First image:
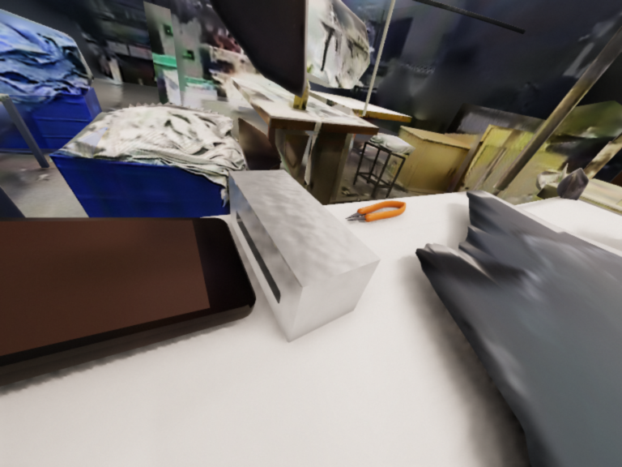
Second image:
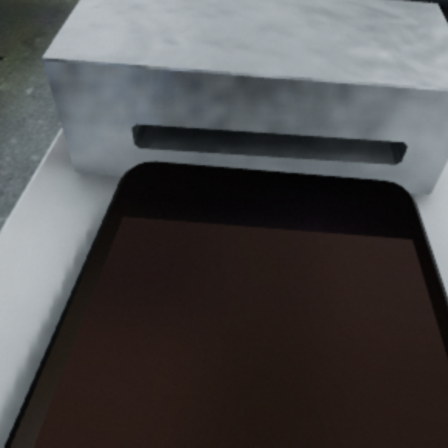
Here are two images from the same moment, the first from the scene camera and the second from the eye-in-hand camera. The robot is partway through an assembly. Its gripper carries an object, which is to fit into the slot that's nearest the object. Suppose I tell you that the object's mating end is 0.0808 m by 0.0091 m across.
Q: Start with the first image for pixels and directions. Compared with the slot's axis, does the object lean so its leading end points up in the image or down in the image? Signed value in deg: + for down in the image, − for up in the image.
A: +7

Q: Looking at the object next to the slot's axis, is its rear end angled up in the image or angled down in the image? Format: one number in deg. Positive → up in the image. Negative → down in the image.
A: +7

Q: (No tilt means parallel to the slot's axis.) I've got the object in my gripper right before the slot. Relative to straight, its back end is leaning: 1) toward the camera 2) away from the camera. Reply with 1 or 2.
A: 1

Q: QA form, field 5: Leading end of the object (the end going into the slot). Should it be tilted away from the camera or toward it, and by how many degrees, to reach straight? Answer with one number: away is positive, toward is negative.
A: -5°

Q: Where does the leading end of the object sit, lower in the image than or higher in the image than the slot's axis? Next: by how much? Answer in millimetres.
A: Lower, 2.7 mm

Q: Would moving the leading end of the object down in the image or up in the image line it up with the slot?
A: Up

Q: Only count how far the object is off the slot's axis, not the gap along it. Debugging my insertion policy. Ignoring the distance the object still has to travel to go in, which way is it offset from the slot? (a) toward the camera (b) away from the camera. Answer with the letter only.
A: b

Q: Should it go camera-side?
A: Yes.
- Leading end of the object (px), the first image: x=238, y=257
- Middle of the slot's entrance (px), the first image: x=253, y=249
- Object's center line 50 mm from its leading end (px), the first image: x=134, y=268
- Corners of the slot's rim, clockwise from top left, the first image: x=236, y=209, x=281, y=293, x=279, y=305, x=236, y=221
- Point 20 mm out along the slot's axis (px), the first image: x=220, y=256
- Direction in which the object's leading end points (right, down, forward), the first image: [0.82, -0.04, 0.58]
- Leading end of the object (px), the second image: x=270, y=179
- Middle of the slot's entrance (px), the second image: x=271, y=145
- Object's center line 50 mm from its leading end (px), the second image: x=263, y=356
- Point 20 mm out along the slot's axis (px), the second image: x=270, y=201
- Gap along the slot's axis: 9.8 mm
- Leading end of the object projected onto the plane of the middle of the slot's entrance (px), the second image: x=270, y=153
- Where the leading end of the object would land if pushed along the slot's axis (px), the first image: x=253, y=253
